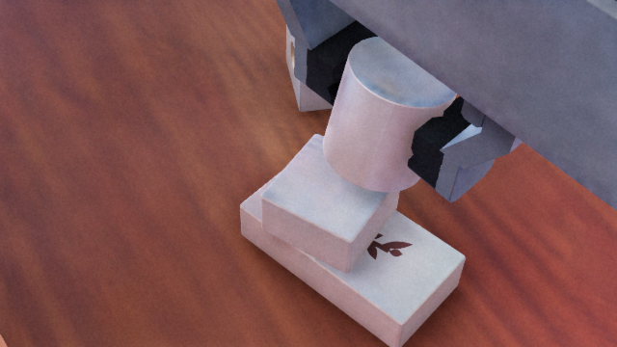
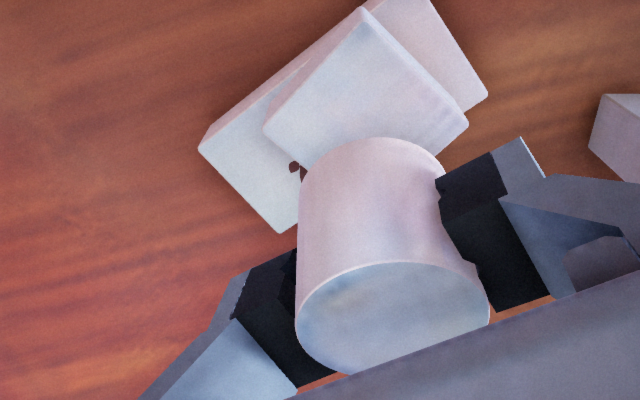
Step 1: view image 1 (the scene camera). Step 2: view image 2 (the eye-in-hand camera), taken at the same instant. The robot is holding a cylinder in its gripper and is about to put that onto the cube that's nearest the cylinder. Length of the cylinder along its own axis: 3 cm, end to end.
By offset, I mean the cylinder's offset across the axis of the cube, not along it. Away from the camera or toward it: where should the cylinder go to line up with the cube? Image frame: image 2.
Toward it
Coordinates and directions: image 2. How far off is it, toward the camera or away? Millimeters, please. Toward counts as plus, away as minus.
-11.6 mm
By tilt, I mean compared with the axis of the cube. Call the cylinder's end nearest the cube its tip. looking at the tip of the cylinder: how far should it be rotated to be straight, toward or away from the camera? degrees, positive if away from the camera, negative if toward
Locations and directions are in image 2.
+11°
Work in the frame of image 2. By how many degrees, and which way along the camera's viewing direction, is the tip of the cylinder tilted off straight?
11° toward the camera
